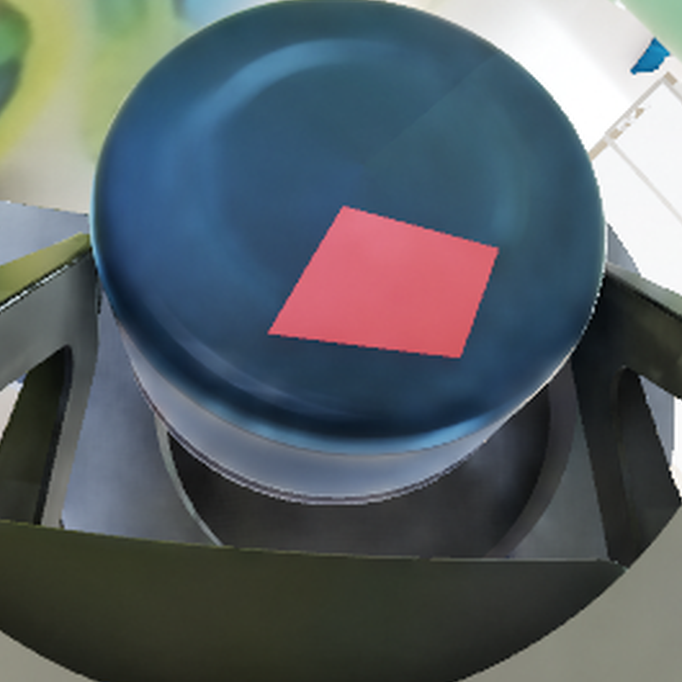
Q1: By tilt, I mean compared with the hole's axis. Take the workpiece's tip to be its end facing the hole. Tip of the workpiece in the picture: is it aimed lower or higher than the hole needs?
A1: lower
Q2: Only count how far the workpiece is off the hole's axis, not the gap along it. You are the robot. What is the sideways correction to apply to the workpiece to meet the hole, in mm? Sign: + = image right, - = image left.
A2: +8 mm
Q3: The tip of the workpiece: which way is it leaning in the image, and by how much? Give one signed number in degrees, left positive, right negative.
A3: 3°
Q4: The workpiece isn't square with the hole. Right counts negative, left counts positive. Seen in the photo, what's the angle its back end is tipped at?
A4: -3°
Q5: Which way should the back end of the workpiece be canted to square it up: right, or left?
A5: It should be canted left.
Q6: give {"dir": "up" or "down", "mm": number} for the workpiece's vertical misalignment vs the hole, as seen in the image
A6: {"dir": "up", "mm": 14}
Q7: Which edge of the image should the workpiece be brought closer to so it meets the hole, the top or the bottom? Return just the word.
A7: bottom
